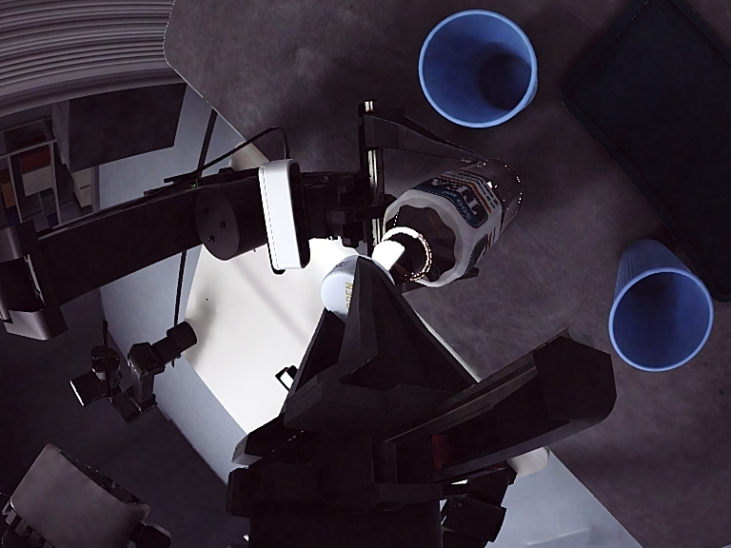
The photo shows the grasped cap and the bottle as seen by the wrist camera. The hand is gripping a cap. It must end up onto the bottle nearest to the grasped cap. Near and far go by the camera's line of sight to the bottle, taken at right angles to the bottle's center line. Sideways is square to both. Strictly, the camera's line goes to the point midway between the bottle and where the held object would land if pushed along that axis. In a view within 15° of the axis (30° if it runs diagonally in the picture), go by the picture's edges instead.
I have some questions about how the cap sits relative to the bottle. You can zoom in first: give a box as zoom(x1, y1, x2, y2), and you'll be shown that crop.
zoom(320, 220, 440, 340)
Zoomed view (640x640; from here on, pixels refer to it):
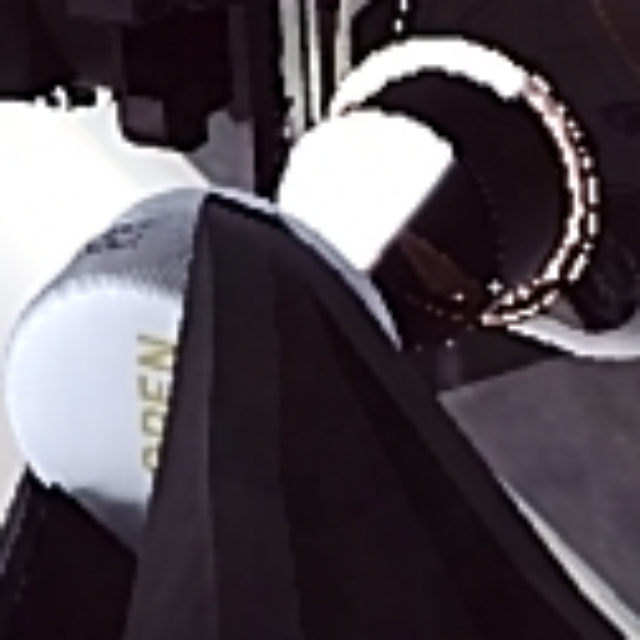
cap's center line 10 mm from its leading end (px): x=188, y=406
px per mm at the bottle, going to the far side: 8.4
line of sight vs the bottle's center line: 37°
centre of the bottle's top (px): x=385, y=232
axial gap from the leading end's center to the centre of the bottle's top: 25 mm
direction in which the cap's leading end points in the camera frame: [0.42, -0.50, 0.76]
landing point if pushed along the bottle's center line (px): x=387, y=236

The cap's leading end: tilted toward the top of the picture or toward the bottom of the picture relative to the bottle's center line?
up
